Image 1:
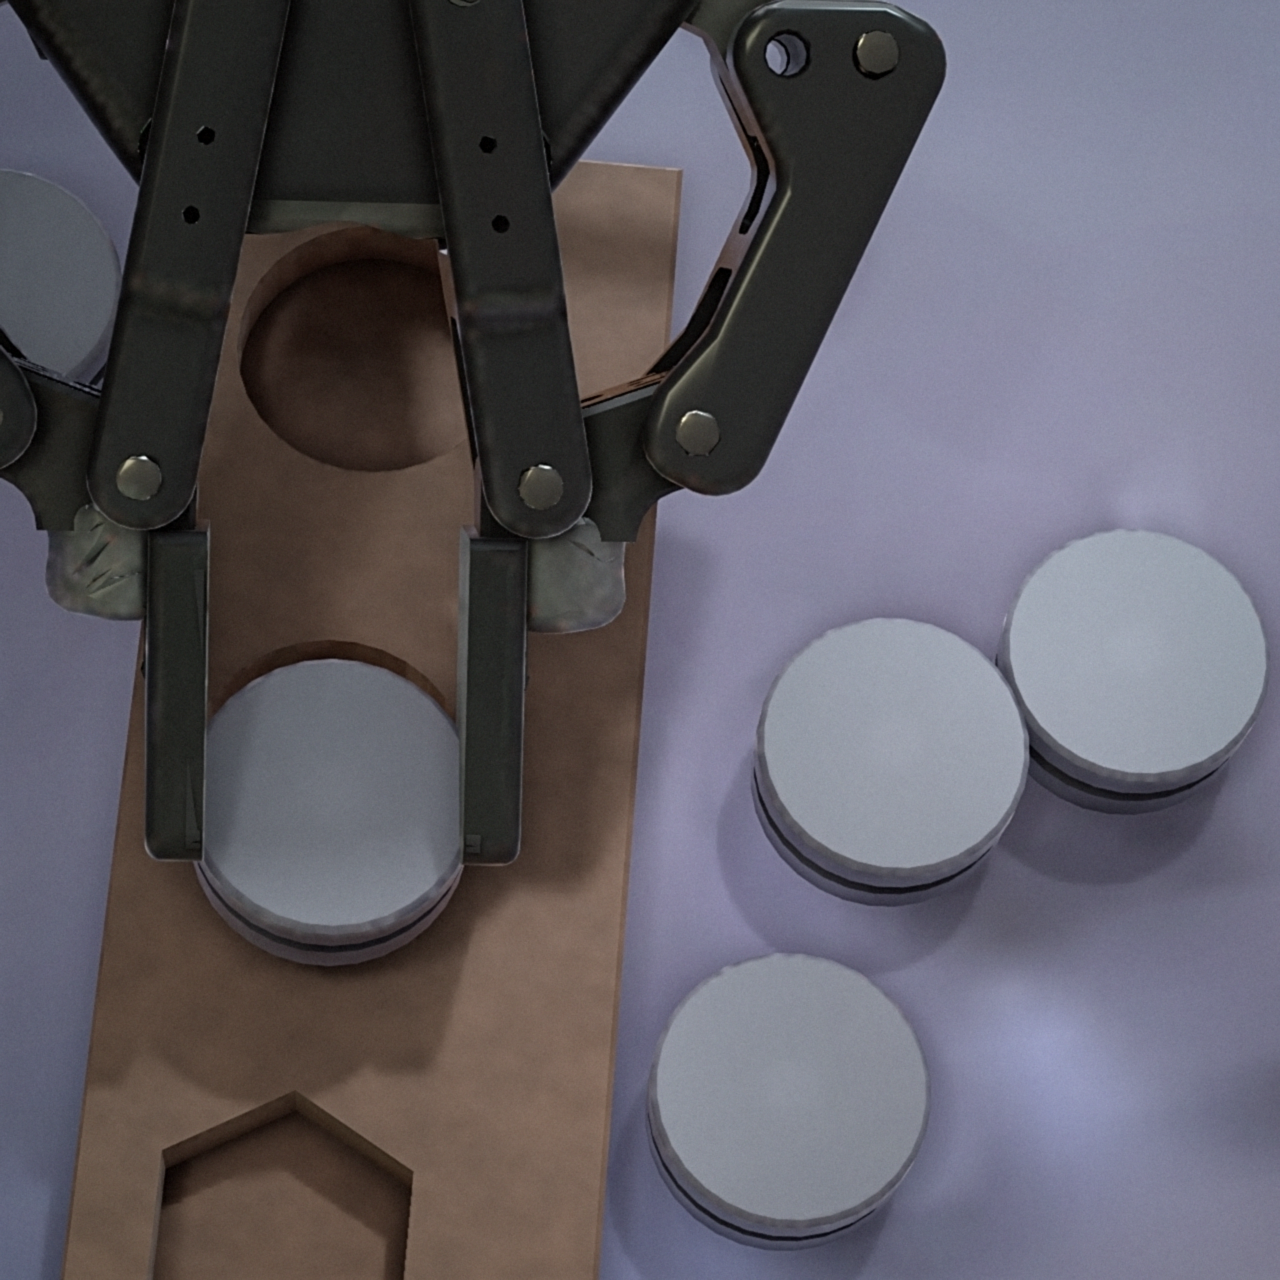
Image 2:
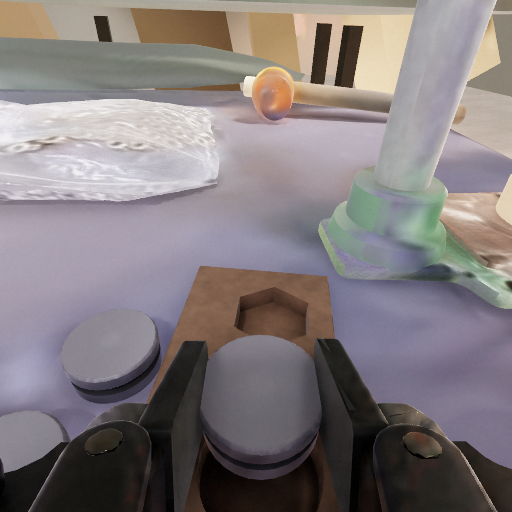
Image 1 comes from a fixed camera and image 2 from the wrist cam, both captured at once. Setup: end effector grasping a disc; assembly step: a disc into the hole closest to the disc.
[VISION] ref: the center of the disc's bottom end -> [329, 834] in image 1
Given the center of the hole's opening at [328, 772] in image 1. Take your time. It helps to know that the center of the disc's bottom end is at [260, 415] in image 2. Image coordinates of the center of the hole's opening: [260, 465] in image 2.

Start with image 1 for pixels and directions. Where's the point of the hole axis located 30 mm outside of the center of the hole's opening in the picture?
[326, 688]
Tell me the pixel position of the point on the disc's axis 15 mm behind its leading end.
[332, 795]
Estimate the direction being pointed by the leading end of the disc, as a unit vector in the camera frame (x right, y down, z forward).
[-0.10, 0.35, 0.93]
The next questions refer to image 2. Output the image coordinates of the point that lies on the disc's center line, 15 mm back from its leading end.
[260, 385]
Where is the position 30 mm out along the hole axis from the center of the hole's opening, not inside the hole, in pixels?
[265, 407]
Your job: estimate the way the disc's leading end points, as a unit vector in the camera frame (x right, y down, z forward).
[0.01, 0.81, 0.59]
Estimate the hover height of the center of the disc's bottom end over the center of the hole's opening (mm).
7 mm
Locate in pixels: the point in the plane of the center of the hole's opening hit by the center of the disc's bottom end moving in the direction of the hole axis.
[259, 427]
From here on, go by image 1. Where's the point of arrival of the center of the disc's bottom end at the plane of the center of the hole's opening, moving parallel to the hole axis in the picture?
[329, 852]
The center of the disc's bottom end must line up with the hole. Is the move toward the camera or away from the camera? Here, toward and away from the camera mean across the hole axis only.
Away
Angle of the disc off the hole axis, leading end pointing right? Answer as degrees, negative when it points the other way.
-2
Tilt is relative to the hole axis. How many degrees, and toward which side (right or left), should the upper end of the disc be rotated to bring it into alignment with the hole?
2° to the left
